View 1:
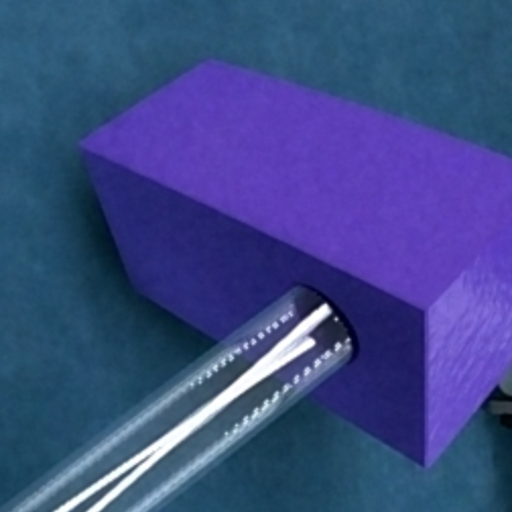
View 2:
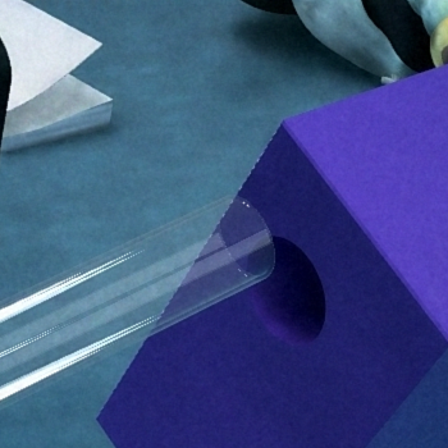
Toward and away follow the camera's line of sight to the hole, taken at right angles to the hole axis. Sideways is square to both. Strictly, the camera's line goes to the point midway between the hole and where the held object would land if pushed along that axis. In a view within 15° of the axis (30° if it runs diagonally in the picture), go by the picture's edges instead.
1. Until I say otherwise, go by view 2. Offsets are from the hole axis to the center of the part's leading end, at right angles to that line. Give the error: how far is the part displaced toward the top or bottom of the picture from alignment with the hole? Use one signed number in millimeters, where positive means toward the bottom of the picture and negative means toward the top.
-14.0 mm
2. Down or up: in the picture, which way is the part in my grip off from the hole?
up
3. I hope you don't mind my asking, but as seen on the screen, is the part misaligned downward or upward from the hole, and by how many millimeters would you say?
Upward, 14.0 mm
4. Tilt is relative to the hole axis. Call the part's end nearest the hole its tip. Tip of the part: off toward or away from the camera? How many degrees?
Toward, 7°
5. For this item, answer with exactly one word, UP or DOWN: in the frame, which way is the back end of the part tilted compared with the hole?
DOWN
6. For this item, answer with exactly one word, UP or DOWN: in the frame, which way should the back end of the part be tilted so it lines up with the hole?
UP
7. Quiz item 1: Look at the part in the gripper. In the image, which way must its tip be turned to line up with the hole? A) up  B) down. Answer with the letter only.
B
